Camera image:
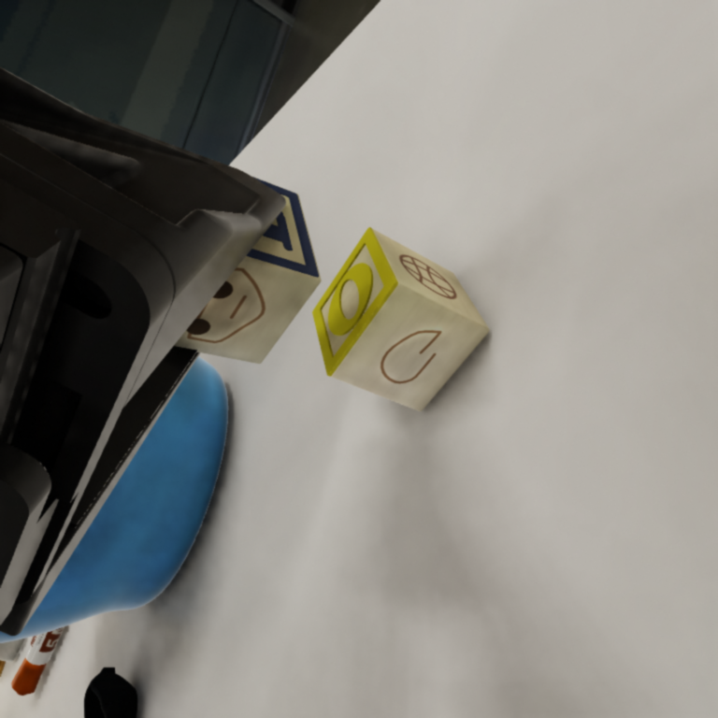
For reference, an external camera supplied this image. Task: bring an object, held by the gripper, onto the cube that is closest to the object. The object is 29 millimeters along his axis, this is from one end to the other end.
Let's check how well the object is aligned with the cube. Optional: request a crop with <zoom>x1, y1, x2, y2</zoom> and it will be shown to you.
<zoom>160, 150, 510, 500</zoom>
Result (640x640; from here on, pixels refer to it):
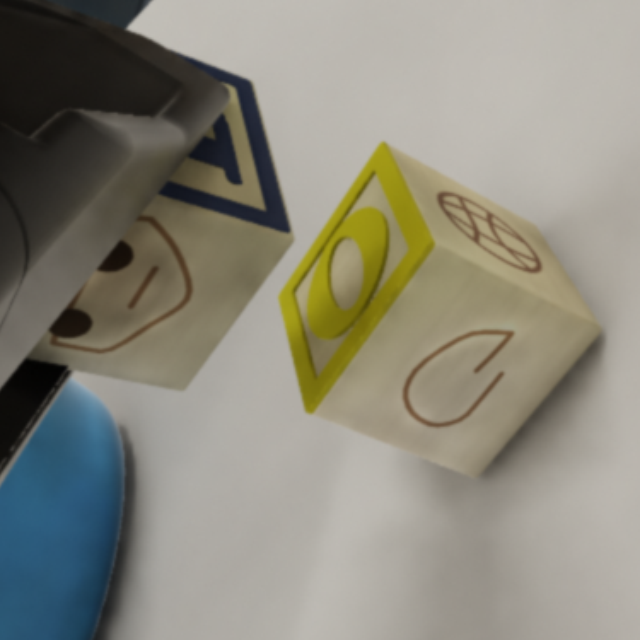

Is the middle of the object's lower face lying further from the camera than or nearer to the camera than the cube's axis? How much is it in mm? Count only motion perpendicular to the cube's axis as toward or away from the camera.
2.6 mm nearer

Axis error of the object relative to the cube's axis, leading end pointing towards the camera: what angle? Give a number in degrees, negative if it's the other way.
-7

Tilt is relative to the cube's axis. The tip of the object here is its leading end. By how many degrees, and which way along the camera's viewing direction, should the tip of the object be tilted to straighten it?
7° toward the camera

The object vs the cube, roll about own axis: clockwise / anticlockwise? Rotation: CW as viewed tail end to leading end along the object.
clockwise

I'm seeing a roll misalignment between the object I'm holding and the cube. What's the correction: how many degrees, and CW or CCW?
12° CCW

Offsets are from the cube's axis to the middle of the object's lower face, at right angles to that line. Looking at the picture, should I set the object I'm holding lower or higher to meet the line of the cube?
higher

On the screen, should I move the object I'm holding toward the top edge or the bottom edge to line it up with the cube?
top

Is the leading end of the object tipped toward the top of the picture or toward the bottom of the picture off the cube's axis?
up

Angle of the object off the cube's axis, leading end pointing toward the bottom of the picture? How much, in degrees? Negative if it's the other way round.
-8

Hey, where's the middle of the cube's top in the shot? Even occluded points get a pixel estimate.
(344, 272)

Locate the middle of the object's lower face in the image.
(219, 237)

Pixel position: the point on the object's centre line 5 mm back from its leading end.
(183, 226)

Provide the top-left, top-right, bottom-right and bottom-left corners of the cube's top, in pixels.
(382, 138), (431, 241), (304, 415), (276, 296)

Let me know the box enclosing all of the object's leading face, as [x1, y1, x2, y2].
[158, 78, 298, 395]

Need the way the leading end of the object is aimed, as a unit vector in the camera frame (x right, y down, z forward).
[0.81, 0.18, 0.55]

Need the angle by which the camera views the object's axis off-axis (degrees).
66

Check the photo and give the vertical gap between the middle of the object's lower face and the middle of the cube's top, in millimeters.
18.9

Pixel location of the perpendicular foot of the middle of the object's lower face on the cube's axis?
(222, 214)

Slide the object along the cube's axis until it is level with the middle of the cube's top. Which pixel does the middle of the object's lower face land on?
(343, 293)

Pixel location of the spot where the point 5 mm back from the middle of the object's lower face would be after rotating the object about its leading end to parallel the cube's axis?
(184, 220)
